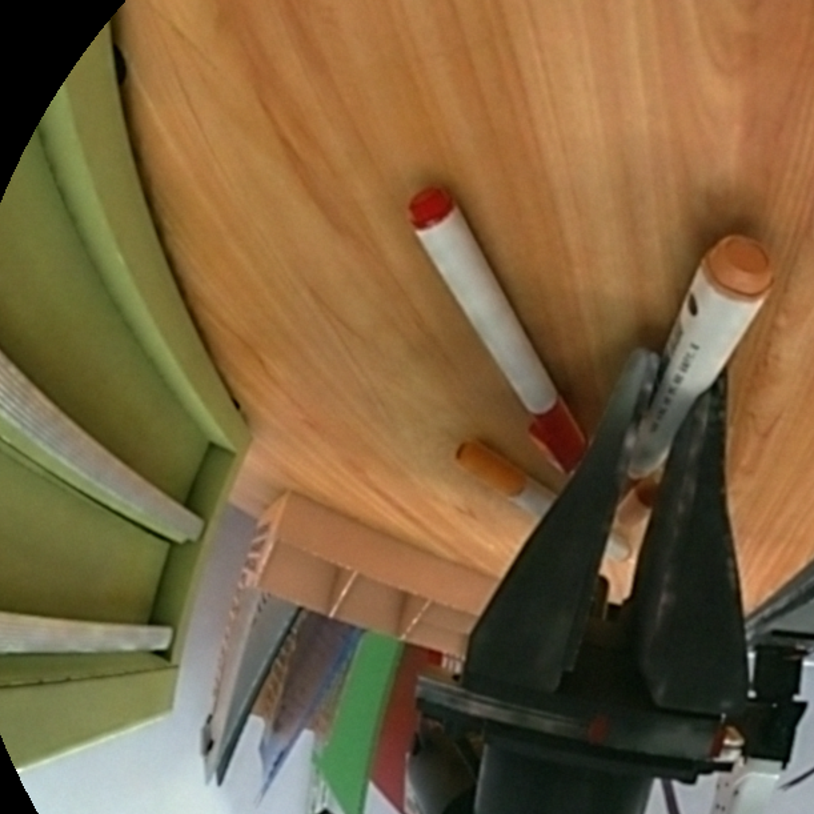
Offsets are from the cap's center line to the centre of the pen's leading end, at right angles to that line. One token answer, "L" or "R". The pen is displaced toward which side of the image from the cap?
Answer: L

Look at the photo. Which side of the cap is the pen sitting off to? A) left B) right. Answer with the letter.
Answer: A

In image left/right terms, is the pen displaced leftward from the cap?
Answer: Yes

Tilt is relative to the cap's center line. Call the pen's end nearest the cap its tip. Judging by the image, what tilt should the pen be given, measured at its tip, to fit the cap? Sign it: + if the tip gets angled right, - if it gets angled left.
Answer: -6.7°

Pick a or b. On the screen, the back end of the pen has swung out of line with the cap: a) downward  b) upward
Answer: a

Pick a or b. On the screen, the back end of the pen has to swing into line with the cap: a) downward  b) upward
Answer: b

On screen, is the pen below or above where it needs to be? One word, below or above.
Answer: above

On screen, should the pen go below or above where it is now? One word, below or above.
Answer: below

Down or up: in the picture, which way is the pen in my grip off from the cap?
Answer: up
